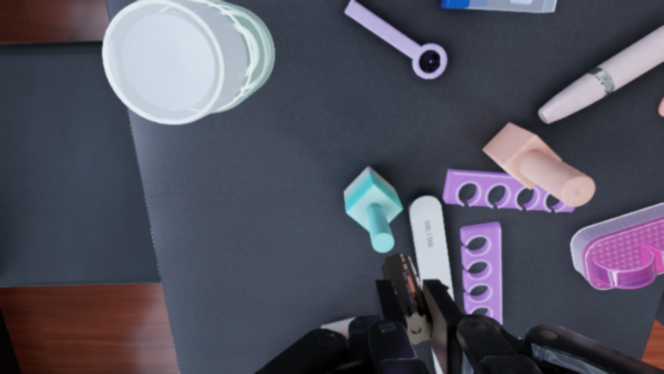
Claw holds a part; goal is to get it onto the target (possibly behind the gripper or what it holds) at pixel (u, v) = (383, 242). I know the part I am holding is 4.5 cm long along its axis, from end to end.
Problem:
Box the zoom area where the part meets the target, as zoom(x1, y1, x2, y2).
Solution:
zoom(340, 190, 480, 330)
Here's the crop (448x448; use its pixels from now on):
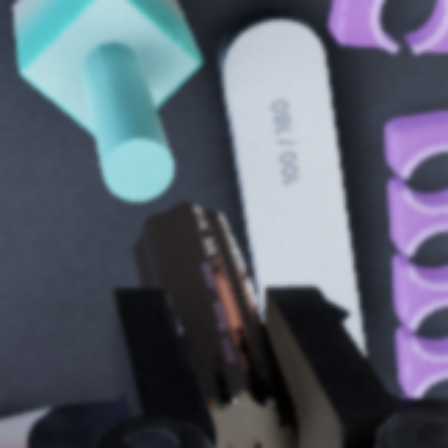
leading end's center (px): (184, 248)
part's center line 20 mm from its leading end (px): (207, 325)
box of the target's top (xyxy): [103, 138, 174, 201]
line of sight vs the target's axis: 30°
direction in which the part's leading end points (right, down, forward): [0.00, -0.33, 0.94]
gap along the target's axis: 2.5 cm
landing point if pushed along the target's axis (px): (160, 167)
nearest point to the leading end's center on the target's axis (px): (160, 251)
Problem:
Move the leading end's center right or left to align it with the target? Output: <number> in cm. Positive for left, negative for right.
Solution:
+0.4
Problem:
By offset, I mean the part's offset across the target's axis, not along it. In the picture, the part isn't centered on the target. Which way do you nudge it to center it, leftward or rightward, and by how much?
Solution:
Leftward, 4 mm
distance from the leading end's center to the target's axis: 0.4 cm
